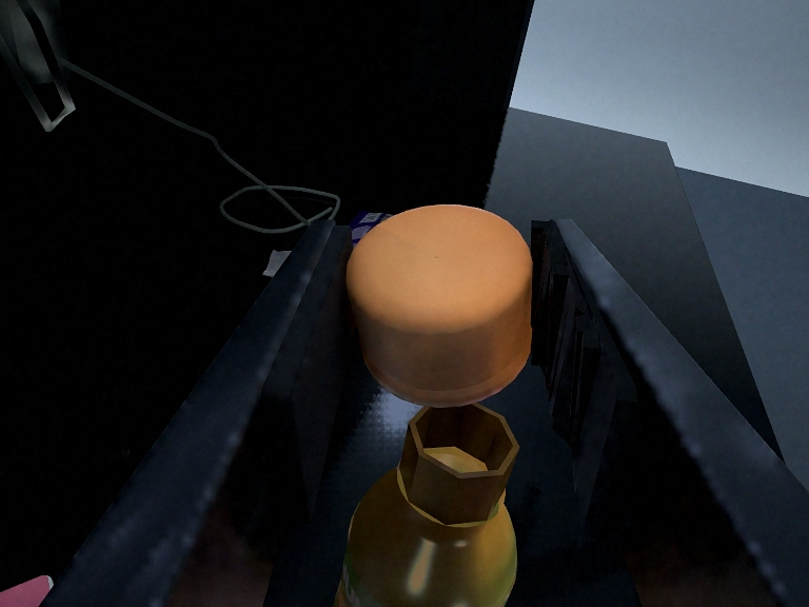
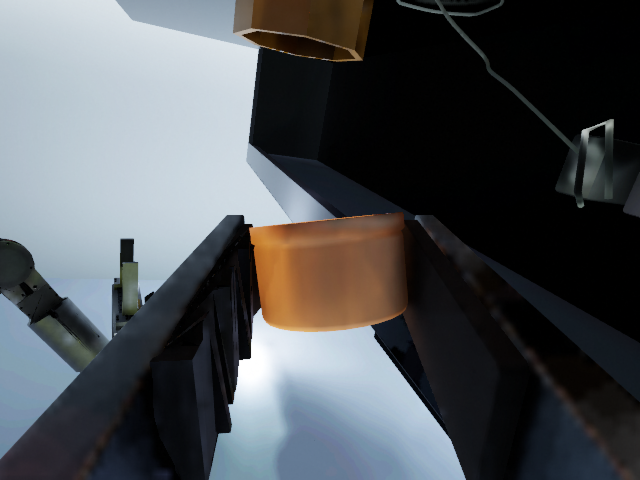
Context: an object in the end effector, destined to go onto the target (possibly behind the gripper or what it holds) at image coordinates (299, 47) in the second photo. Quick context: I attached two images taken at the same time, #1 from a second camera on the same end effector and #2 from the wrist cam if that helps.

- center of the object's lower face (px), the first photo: [445, 335]
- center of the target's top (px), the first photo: [464, 434]
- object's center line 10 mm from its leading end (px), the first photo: [440, 297]
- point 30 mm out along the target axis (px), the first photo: [495, 325]
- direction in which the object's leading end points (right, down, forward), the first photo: [0.13, 0.69, 0.72]
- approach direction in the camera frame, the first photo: [-0.15, 0.85, 0.51]
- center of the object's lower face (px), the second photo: [325, 219]
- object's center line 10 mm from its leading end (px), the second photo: [330, 268]
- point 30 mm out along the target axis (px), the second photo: [278, 196]
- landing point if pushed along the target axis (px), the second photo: [356, 51]
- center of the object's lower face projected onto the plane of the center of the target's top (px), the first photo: [417, 454]
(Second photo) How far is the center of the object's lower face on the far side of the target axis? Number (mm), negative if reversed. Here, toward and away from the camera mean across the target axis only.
-8.1
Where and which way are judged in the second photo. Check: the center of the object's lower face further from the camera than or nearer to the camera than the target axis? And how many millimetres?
8.1 mm nearer
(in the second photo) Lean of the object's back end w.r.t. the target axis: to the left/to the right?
right
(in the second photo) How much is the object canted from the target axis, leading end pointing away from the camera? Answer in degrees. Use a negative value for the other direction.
+16.1
